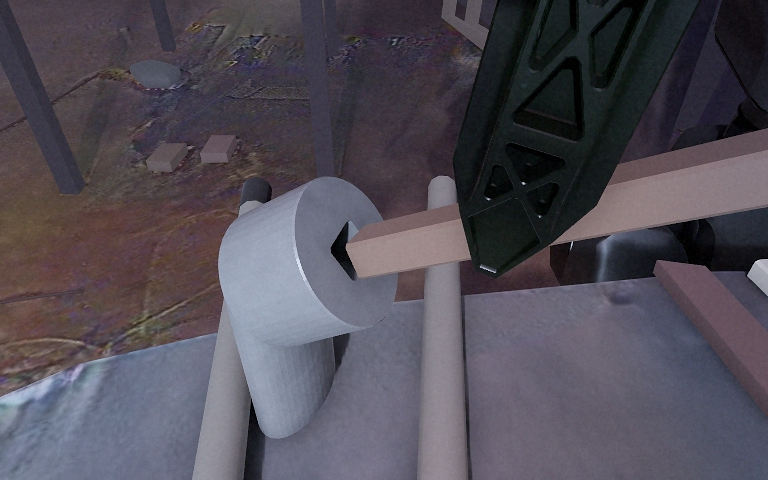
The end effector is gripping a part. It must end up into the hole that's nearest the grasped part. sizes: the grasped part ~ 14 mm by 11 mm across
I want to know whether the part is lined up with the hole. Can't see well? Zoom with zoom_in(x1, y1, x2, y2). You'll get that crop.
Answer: zoom_in(310, 90, 520, 300)
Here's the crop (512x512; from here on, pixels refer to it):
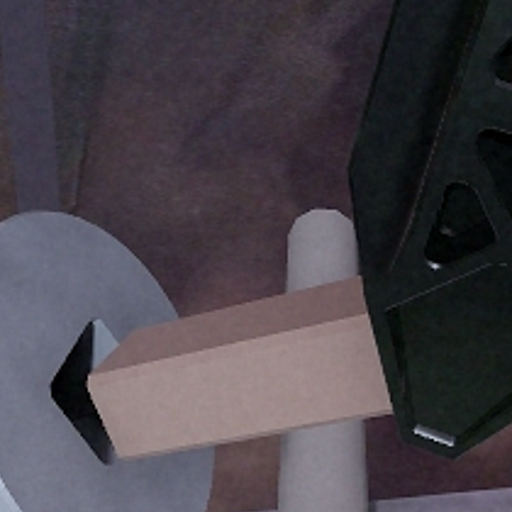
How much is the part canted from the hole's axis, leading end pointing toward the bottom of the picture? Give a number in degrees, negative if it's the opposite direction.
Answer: -6
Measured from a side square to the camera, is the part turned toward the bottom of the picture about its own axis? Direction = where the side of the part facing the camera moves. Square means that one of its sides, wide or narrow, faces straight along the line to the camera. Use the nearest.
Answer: Yes
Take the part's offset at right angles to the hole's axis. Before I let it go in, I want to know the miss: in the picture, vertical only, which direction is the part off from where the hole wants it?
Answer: Down
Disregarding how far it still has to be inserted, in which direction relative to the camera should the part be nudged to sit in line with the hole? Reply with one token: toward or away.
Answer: toward
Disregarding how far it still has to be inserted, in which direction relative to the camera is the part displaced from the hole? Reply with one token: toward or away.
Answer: away
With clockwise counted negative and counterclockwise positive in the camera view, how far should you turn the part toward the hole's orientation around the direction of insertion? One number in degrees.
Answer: +11°
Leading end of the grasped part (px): (129, 394)
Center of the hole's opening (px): (101, 389)
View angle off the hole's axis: 53°
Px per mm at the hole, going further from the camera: 5.1
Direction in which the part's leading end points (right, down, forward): [-0.84, 0.18, 0.51]
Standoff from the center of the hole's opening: 2.9 mm
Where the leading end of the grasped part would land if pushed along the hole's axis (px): (110, 400)
